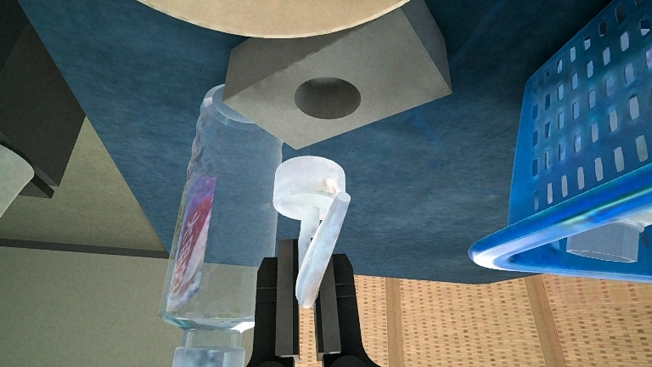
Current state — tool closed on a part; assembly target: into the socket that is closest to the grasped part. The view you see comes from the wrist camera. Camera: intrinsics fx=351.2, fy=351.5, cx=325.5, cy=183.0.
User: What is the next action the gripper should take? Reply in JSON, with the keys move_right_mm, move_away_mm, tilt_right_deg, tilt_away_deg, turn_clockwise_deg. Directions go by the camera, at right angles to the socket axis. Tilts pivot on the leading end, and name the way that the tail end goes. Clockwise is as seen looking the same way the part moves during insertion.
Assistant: {"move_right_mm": 6.5, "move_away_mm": -2.8, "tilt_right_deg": -2, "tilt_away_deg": 4, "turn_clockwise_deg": 0}
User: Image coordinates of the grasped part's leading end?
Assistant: (310, 172)
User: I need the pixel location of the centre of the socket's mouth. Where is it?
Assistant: (327, 99)
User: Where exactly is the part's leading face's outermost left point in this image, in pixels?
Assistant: (275, 172)
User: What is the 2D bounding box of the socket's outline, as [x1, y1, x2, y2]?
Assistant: [293, 77, 360, 119]
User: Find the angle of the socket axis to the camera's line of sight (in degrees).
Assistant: 52°
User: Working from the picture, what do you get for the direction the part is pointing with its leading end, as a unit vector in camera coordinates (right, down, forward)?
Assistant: [0.00, -0.88, 0.48]
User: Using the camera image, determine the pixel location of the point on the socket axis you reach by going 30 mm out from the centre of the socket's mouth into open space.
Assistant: (325, 154)
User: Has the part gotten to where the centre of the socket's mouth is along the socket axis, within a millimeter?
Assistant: No
